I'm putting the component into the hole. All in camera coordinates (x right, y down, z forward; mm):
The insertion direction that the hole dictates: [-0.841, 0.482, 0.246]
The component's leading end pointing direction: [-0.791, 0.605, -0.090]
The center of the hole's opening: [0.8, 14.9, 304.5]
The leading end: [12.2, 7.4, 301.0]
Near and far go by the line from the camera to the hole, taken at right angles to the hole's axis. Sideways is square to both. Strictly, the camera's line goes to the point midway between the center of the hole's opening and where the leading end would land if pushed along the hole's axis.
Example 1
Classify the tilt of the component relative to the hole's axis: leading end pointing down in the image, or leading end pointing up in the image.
down
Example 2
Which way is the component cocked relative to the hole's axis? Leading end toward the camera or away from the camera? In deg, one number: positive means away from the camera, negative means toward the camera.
-19
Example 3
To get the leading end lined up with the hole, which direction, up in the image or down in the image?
down
